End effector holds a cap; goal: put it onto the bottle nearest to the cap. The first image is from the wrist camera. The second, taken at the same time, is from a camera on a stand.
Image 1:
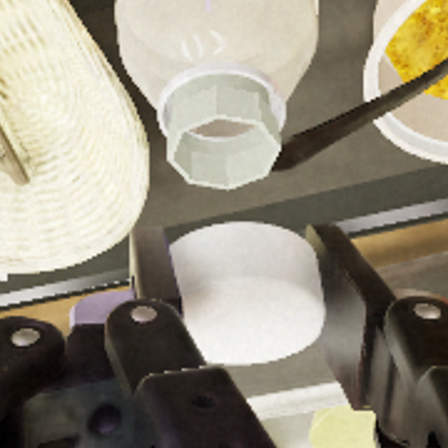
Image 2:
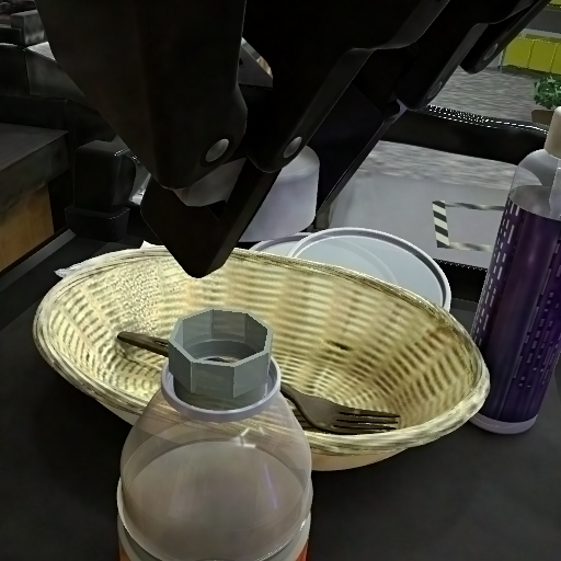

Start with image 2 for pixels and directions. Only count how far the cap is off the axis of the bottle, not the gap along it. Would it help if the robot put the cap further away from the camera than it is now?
Yes

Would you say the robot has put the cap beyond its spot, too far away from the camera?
No

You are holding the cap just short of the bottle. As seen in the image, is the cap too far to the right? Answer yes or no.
Yes

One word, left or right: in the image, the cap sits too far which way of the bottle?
right

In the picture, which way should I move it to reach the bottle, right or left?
left
